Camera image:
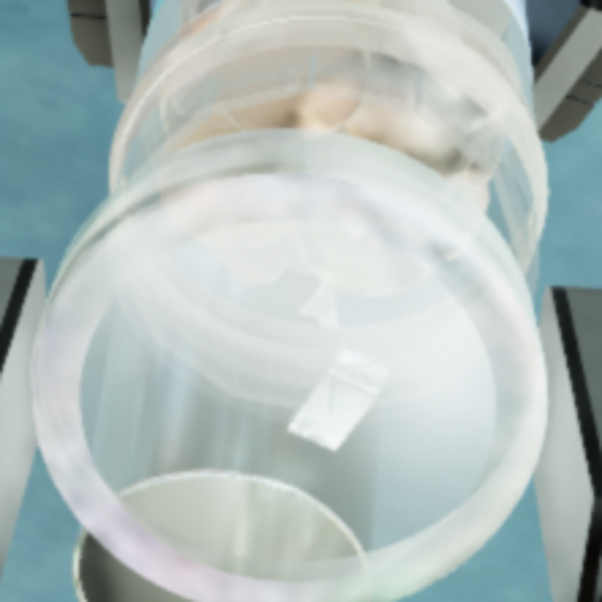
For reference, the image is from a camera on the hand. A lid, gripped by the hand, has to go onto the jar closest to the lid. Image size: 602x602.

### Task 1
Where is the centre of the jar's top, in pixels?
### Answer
(315,261)
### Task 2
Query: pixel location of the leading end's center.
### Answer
(290,356)
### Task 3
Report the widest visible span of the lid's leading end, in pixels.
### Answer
493 px
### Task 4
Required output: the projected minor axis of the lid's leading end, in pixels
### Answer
431 px
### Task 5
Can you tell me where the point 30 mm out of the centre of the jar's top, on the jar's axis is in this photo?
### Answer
(301,435)
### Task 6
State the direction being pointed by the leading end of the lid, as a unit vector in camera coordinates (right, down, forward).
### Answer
[0.04, -0.36, 0.93]
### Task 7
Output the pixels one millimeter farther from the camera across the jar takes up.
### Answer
6.8
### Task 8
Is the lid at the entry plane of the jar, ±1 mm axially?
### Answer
No
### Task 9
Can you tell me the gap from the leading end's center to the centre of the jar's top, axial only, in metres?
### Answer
0.0143 m
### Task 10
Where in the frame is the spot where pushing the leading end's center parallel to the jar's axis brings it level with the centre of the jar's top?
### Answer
(297,279)
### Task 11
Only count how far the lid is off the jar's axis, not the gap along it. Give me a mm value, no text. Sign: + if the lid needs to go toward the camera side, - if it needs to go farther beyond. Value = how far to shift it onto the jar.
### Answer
2.9
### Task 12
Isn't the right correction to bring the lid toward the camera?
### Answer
Yes
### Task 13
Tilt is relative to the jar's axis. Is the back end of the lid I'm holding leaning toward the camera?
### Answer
Yes.
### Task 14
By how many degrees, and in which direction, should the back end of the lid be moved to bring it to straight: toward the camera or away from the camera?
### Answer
10°, away from the camera
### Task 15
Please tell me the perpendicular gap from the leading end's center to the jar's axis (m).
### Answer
0.0035 m
